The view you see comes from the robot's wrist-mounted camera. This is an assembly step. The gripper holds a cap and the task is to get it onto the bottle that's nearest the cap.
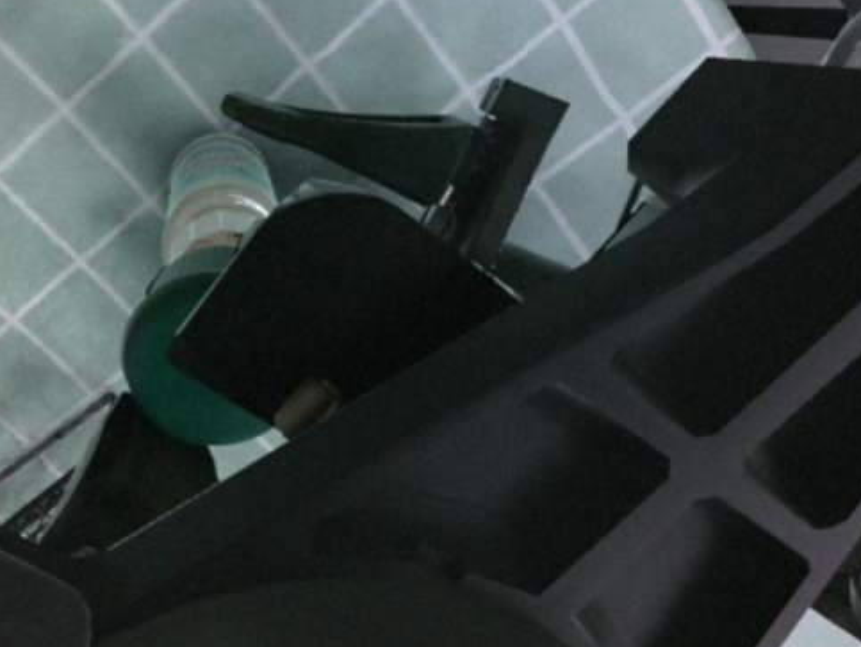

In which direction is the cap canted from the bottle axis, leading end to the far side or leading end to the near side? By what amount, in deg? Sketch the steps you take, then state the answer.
If it were straight, the cap would be seen about 27° from end-on
It's seen about 25° from end-on
Its back end leans 27 - 25 = 2° to the near side, so its leading end points to the far side
Answer: far side, 2°
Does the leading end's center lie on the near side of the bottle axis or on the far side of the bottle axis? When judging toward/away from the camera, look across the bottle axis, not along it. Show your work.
Leading end at (221, 315), bottle at (228, 284)
Gap along the axis ≈ 21.2 mm
Pushed straight on, it lands at (219, 277)
Its miss has a component of 7.5 px to the near side
Scale that way ≈ 3.65 px/mm
Offset = 7.5 / 3.65 = 2.1 mm
Answer: near side
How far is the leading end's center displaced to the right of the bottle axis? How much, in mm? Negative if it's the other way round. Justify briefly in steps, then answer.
Leading end at (221, 315), bottle at (228, 284)
Gap along the axis ≈ 21.2 mm
Pushed straight on, it lands at (219, 277)
Its miss has a component of 8.1 px left
Scale that way ≈ 3.98 px/mm
Offset = 8.1 / 3.98 = 2.0 mm
Answer: -2.0
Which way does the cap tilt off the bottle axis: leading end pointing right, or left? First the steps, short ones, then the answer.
Leading end at (221, 315)
10 mm back along its center line: (219, 336)
If it were straight, that would be at (223, 337)
The difference has a component of 3.4 px left
At about 4.82 px/mm, that's 3.4 / 4.82 = 0.7 mm
Its back end leans asin(0.7 / 10) = 4° that way, so its leading end points right
Answer: right
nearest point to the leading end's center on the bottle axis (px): (231, 323)
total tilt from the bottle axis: 4°
